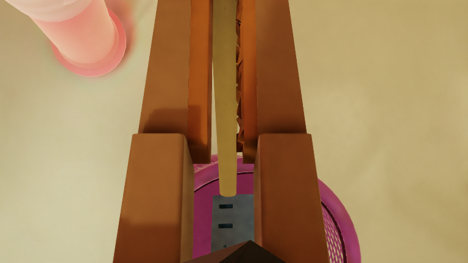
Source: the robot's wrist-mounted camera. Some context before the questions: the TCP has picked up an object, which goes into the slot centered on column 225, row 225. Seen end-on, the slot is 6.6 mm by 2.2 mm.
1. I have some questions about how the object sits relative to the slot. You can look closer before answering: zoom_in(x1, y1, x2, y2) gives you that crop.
zoom_in(150, 93, 320, 263)
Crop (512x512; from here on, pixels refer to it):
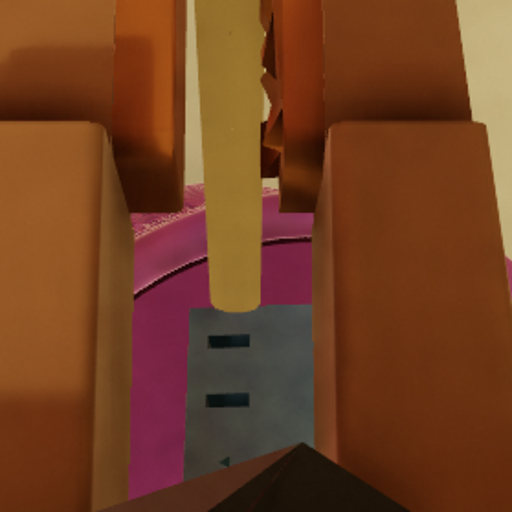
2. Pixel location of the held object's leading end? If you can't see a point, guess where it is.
(235,307)
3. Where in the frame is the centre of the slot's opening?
(227,400)
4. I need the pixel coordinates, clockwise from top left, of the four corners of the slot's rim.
(205,394), (249,393), (248,406), (205,407)
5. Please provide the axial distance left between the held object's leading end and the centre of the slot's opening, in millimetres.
53
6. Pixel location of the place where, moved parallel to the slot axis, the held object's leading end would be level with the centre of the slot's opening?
(272,471)
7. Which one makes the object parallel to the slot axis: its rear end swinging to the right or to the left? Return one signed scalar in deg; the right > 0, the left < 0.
-5
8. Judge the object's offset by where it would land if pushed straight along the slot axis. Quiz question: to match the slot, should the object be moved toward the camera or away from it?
Away from it
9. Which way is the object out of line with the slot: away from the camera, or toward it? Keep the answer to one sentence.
It is out of line toward the camera.
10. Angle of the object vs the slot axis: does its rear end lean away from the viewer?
no
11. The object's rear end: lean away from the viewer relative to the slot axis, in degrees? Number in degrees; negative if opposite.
-4
